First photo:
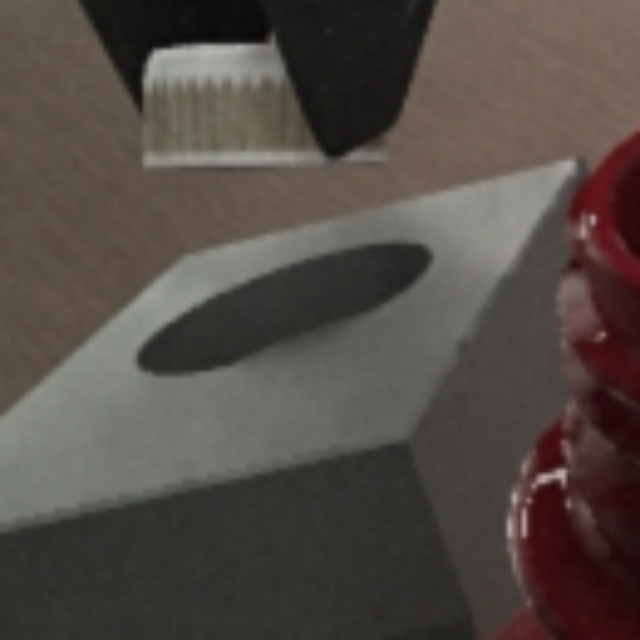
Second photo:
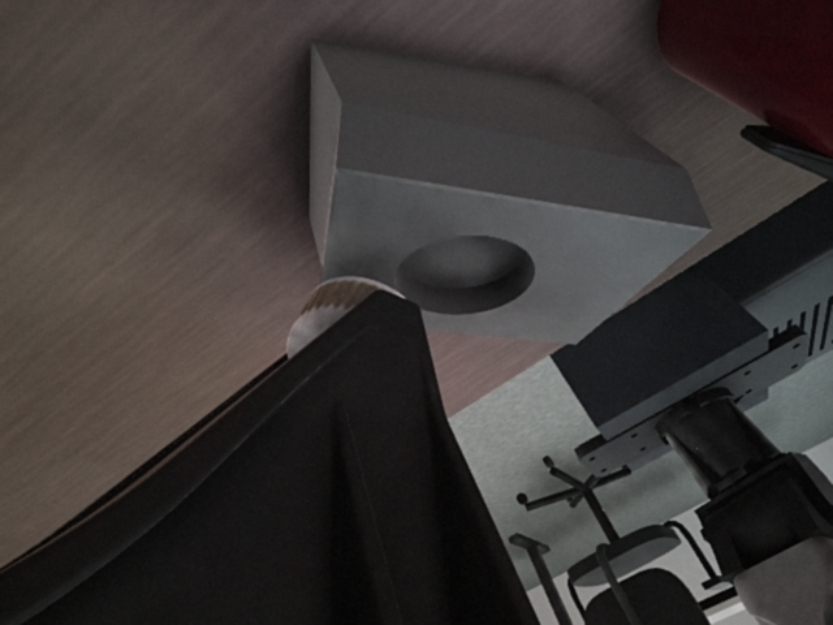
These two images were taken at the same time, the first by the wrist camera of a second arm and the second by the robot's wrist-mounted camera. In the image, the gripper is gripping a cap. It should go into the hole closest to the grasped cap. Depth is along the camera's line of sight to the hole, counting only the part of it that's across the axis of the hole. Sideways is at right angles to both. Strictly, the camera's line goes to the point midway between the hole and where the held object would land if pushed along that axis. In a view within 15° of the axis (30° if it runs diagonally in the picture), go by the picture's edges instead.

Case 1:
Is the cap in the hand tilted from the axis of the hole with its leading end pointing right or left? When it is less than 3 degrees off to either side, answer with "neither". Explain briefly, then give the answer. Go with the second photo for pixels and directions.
Leading end at [365, 324]
10 mm back along its center line: [352, 353]
If it were straight, that would be at [364, 361]
The difference has a component of 10.6 px left
At about 4.26 px/mm, that's 10.6 / 4.26 = 2.5 mm
Its tail end leans asin(2.5 / 10) = 14° that way, so its leading end points right
Answer: Right
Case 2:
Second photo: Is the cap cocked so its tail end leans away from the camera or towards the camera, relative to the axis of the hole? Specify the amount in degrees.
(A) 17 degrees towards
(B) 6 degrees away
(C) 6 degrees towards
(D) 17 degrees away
A
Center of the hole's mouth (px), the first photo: [286, 304]
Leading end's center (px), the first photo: [268, 167]
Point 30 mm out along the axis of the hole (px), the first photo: [194, 71]
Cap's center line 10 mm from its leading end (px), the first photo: [266, 91]
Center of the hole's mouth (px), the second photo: [464, 280]
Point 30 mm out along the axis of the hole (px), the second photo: [473, 390]
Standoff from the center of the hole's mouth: 11.7 mm
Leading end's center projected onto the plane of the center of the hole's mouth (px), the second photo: [367, 284]
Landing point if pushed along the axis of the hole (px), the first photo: [299, 248]
